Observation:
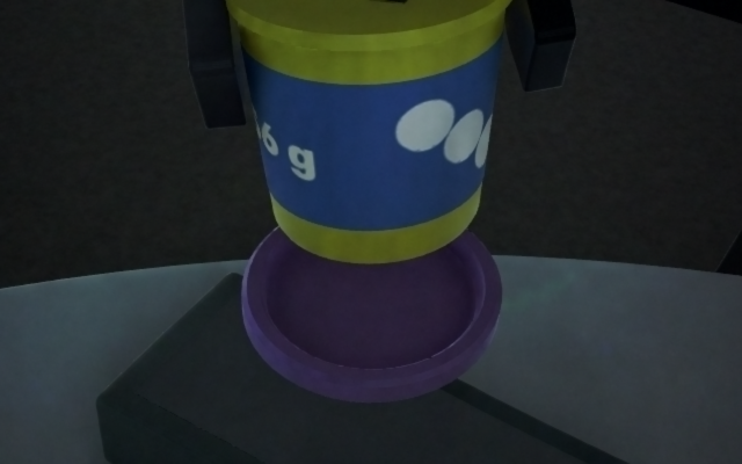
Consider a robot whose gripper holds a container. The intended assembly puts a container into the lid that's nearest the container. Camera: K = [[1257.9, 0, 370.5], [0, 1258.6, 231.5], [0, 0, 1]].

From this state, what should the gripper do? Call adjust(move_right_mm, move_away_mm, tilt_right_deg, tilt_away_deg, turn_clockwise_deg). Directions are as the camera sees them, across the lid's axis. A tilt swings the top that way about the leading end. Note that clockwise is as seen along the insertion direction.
adjust(-0.3, 0.6, 4, -9, 0)
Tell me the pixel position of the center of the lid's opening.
(372, 281)
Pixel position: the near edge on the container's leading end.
(372, 267)
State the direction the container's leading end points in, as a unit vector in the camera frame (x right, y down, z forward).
[0.04, 0.82, 0.57]
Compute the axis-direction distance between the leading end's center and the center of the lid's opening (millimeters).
21 mm
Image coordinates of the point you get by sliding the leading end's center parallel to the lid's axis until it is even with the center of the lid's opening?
(373, 283)
